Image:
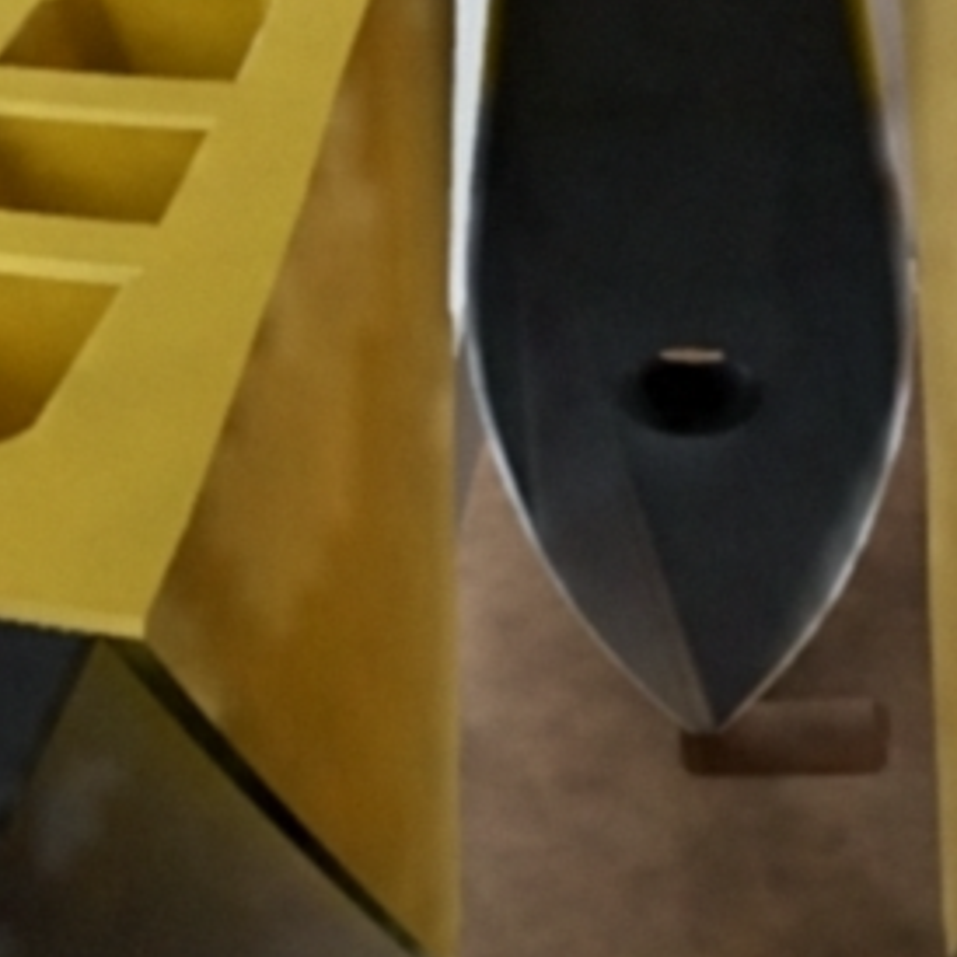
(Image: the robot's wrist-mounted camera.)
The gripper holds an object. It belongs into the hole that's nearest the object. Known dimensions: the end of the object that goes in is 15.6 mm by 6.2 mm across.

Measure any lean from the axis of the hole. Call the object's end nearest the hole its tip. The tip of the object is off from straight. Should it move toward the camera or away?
toward
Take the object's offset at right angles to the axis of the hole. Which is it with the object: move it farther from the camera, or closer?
Move it farther from the camera, 0.7 mm.
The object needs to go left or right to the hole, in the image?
Right
